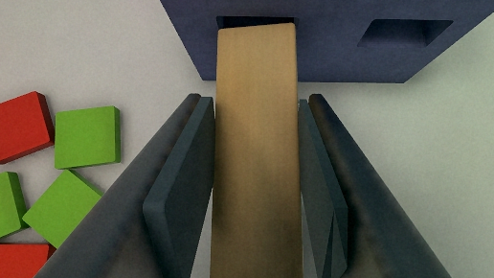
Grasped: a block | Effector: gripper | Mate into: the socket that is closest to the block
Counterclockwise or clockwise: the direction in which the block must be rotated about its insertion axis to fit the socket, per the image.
clockwise

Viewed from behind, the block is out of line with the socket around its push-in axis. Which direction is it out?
Counterclockwise

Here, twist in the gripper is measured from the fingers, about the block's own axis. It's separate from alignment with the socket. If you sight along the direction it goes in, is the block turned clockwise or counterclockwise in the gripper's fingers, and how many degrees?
Counterclockwise, 9 degrees
